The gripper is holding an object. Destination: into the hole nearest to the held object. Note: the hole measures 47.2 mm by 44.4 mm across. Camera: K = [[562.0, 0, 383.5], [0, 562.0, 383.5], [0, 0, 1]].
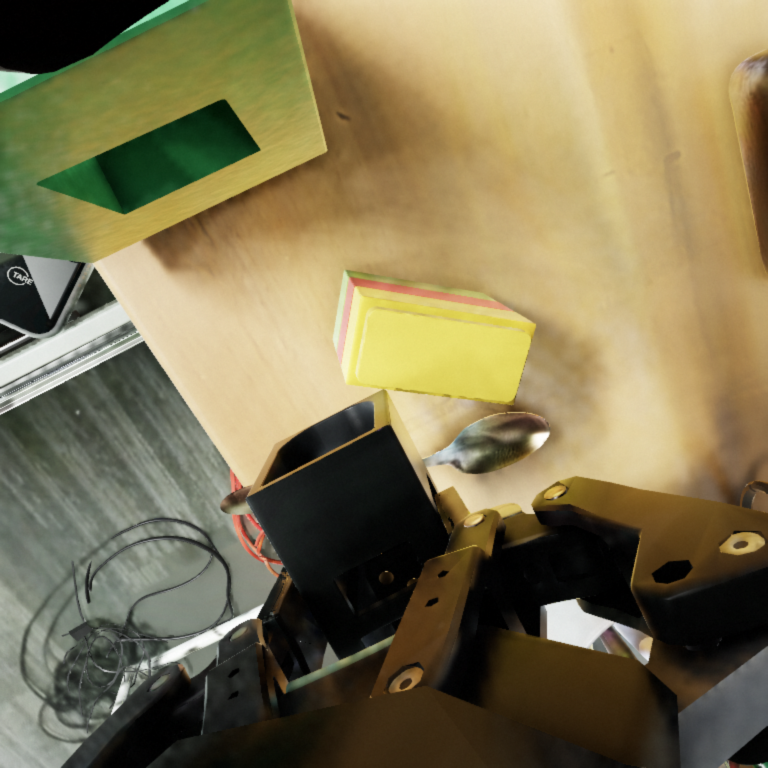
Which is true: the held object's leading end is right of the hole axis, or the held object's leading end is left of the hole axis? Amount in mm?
right, 5.3 mm
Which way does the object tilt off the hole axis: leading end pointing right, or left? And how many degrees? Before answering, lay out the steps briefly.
Leading end at (322, 436)
50 mm back along its center line: (397, 570)
If it were straight, that would be at (391, 576)
The difference has a component of 7.6 px right
At about 3.18 px/mm, that's 7.6 / 3.18 = 2.4 mm
Its rear end leans asin(2.4 / 50) = 3° that way, so its leading end points left
Final answer: left, 3°
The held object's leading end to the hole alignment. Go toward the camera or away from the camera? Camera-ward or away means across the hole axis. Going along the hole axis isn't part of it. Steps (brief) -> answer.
Leading end at (322, 436), hole at (165, 164)
Gap along the axis ≈ 83.6 mm
Pushed straight in, it lands at (191, 171)
Its miss has a component of 16.8 px away from the camera
Scale that way ≈ 1.26 px/mm
Offset = 16.8 / 1.26 = 13.3 mm
Final answer: toward
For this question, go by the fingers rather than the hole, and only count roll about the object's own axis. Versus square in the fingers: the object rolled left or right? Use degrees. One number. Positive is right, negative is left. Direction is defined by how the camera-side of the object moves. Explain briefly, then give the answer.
Across its leading end, its midline runs from (259, 468) to (387, 404)
Square in the fingers, that would run from (259, 469) to (387, 404)
So it's rolled about 2° left
Final answer: -2
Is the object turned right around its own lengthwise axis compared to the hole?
no
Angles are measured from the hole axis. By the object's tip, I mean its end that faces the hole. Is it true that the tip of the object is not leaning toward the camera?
No
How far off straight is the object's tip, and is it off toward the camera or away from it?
2°, toward the camera
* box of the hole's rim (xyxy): [34, 93, 261, 215]
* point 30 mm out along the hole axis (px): (220, 274)
